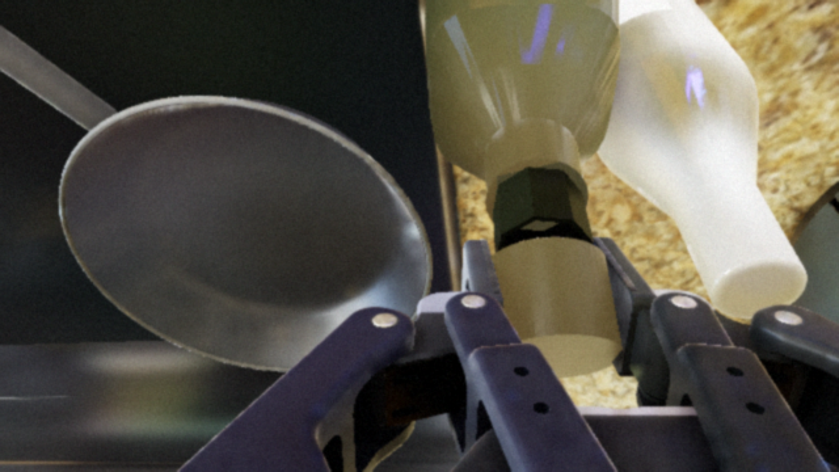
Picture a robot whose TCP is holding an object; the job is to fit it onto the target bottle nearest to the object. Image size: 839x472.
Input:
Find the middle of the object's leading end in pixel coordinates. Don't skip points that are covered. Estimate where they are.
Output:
[543, 266]
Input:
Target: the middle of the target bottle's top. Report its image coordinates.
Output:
[543, 252]
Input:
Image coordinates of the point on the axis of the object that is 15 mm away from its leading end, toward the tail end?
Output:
[550, 318]
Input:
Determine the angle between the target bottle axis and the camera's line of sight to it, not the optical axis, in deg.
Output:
43
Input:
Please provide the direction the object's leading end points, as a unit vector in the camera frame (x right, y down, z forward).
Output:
[0.00, -0.86, 0.52]
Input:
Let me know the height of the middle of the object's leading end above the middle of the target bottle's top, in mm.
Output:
5
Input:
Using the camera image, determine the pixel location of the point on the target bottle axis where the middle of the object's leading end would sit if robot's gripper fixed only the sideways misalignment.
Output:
[545, 264]
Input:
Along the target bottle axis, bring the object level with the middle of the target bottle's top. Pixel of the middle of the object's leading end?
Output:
[541, 254]
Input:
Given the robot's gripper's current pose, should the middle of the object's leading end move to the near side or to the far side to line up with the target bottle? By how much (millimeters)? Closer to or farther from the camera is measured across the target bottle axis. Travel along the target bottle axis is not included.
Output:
1 mm to the near side
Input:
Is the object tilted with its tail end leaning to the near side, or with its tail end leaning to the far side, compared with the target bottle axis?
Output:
far side
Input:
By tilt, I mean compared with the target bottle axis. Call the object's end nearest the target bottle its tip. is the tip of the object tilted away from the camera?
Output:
no
